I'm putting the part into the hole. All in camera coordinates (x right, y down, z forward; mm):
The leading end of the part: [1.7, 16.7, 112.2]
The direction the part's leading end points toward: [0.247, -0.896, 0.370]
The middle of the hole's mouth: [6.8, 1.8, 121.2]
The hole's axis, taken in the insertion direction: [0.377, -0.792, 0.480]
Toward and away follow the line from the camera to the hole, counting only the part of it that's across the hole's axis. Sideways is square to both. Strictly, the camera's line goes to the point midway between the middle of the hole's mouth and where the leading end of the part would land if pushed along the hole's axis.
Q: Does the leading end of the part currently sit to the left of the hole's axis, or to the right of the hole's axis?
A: Right

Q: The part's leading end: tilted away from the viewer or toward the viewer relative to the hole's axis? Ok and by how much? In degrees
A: 7 deg toward

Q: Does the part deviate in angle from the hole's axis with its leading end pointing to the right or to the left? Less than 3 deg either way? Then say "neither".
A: Left
